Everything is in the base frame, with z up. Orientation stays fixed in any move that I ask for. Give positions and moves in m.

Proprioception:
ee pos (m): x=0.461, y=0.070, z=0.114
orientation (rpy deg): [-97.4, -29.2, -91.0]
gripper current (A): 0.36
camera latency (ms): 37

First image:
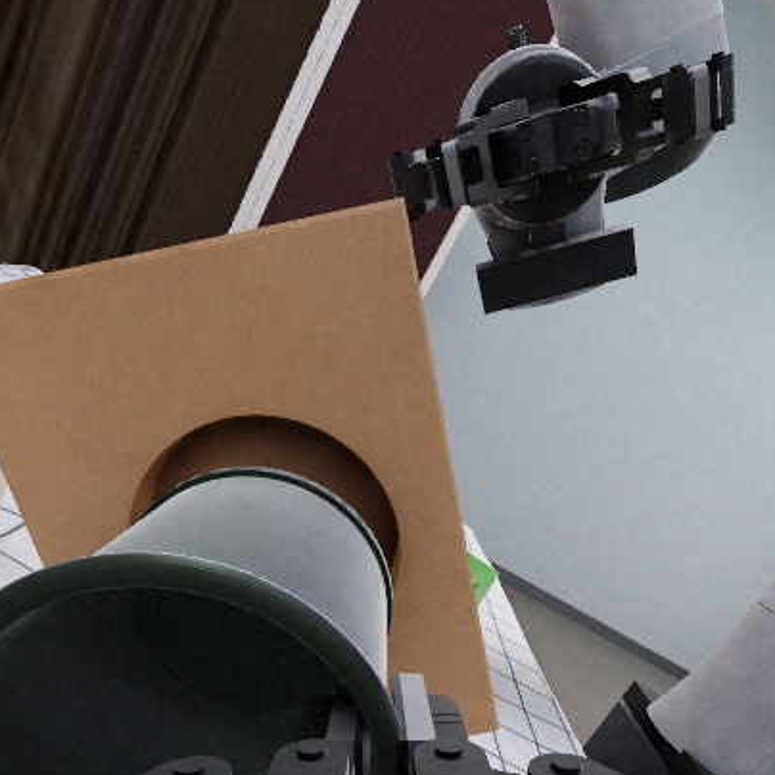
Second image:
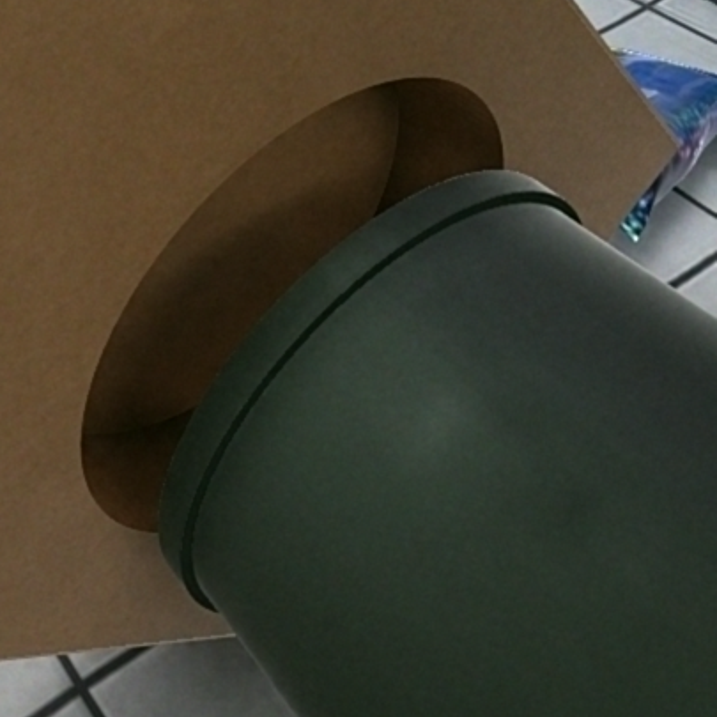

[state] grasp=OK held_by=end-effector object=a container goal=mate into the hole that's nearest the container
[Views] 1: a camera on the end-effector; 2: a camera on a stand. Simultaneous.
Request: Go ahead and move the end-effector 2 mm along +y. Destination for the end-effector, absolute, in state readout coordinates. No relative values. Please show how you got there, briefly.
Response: Now at x=0.461, y=0.070, z=0.114
Move by x=0.000, y=0.002, z=0.000
x: 0.461 + 0.000 = 0.461
y: 0.070 + 0.002 = 0.072
z: 0.114 + 0.000 = 0.114
=> x=0.461, y=0.072, z=0.114
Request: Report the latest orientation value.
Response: [-97.4, -29.2, -91.0]
